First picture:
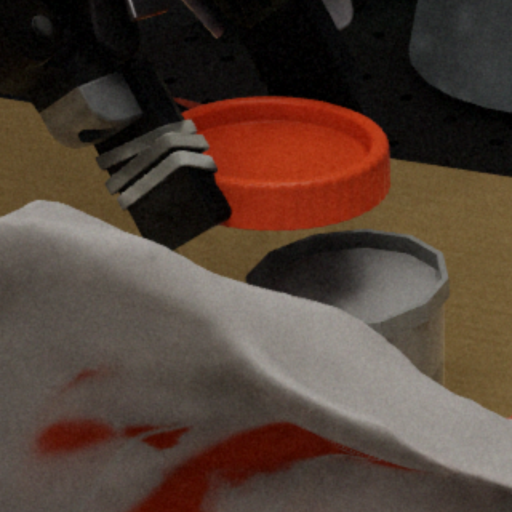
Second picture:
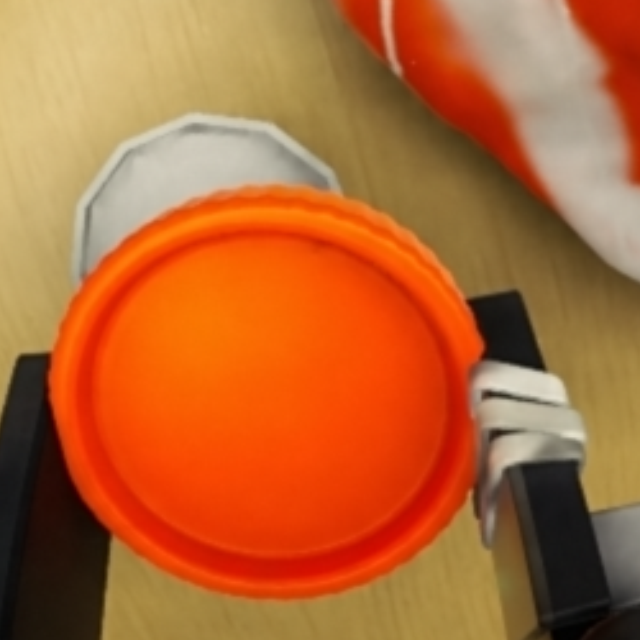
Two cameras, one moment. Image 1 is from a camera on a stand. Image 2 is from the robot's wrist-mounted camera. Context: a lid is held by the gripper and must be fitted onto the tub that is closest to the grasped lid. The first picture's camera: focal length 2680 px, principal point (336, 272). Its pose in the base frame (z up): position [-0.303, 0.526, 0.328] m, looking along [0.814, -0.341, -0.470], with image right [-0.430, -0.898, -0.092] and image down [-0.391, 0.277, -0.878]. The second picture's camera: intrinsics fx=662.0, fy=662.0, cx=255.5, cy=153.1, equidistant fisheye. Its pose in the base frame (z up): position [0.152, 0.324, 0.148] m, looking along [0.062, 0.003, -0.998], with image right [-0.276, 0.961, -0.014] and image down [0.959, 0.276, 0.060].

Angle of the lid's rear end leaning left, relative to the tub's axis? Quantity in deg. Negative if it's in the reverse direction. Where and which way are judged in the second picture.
+7

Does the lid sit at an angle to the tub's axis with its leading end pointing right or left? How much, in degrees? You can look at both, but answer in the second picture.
7° right

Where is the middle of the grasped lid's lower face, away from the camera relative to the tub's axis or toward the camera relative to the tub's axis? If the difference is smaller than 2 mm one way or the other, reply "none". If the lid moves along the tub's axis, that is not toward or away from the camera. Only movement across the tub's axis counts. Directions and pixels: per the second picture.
Away

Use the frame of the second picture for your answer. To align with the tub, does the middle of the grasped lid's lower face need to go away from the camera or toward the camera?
Toward

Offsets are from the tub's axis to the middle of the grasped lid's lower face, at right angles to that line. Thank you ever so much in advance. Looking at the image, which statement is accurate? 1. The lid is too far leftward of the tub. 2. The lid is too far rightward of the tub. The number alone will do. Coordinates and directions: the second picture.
2

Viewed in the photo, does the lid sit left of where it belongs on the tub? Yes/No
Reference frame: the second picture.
No

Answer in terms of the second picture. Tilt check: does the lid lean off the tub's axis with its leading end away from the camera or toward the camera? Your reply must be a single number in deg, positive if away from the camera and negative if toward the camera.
+1
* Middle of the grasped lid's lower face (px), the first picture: (271, 182)
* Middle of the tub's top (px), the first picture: (346, 276)
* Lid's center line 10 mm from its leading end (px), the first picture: (272, 139)
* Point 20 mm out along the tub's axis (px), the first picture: (337, 195)
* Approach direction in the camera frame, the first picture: [0.09, 0.88, 0.47]
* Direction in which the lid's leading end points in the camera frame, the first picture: [-0.02, 0.90, 0.43]
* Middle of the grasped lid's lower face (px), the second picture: (272, 393)
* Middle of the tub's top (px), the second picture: (213, 261)
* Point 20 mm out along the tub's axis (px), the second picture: (200, 297)
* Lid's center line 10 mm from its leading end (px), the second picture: (262, 426)
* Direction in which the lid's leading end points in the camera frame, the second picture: [0.13, -0.02, 0.99]
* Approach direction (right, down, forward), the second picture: [0.01, -0.06, 1.00]
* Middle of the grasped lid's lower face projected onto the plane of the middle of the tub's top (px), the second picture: (270, 332)
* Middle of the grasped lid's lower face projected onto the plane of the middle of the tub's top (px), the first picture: (282, 276)
